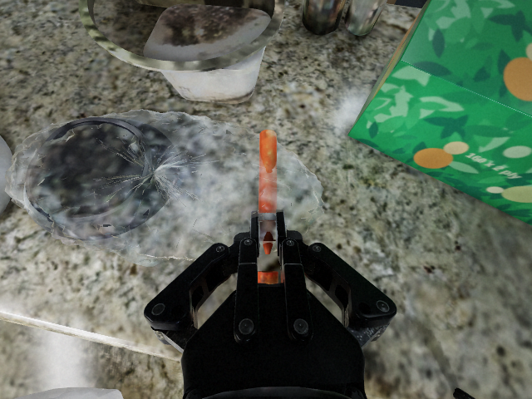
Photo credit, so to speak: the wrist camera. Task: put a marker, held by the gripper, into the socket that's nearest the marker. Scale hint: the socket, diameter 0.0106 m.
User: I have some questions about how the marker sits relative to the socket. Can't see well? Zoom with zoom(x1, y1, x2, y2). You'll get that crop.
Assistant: zoom(230, 210, 330, 310)
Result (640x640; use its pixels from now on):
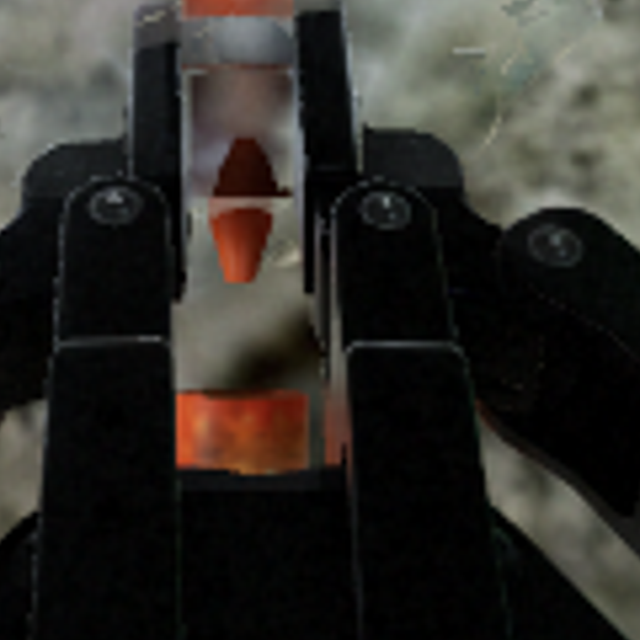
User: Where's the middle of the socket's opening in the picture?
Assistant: (241, 393)
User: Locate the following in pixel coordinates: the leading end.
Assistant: (240, 281)
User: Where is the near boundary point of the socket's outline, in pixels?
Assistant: (241, 396)
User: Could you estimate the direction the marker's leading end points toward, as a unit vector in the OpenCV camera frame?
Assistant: [0.00, 0.98, -0.18]
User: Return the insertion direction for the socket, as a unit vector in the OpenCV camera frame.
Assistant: [-0.01, 0.96, -0.27]
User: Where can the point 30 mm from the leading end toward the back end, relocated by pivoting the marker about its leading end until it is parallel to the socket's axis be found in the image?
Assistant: (242, 65)
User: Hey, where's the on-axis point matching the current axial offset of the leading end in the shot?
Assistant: (242, 281)
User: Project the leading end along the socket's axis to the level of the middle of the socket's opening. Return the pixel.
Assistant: (239, 398)
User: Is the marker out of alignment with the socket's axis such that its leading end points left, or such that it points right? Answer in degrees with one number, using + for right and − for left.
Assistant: 0
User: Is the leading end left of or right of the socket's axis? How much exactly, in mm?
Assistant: Left, 0.2 mm
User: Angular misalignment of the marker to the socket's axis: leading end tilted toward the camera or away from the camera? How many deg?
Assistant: Away, 5°
